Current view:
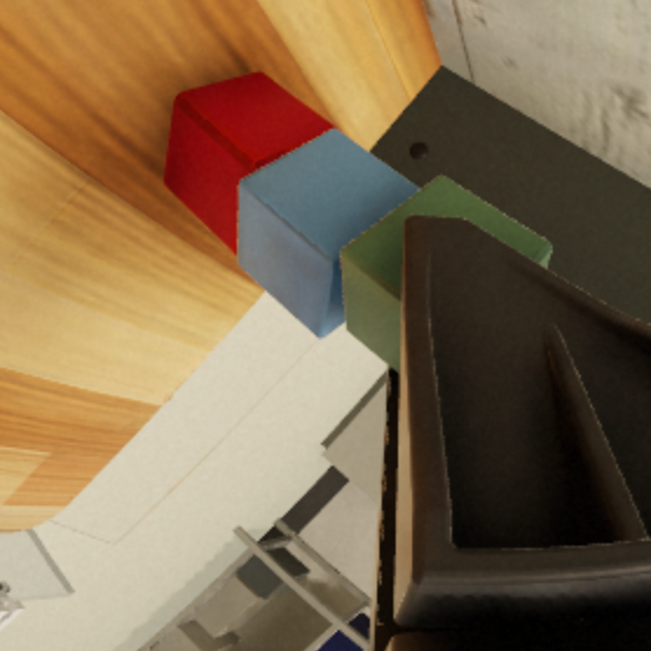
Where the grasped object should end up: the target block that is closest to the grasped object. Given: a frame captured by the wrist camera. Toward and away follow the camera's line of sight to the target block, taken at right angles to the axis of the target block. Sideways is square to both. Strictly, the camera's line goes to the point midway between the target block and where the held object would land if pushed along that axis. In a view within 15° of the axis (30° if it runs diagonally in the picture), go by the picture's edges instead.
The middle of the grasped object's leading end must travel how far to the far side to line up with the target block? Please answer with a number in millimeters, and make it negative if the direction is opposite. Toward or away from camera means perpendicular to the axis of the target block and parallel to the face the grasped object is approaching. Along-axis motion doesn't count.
+4
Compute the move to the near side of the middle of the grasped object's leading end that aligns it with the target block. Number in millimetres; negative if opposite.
-4
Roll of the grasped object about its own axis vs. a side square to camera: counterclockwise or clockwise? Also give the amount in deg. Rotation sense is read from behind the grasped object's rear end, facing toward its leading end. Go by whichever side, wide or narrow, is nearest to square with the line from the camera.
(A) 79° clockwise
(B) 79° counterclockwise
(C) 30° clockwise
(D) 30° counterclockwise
C
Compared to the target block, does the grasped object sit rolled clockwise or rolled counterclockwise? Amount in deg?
7° counterclockwise
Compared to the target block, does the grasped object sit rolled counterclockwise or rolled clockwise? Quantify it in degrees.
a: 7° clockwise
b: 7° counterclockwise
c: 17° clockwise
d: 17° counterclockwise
b
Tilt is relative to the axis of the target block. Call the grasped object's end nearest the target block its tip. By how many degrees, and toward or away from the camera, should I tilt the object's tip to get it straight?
6 degrees, toward the camera.
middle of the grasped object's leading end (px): (391, 253)
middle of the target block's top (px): (375, 270)
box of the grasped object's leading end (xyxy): [337, 170, 440, 330]
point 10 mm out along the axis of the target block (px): (410, 297)
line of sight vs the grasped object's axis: 65°
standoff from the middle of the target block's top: 2 mm
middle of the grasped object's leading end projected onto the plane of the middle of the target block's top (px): (384, 248)
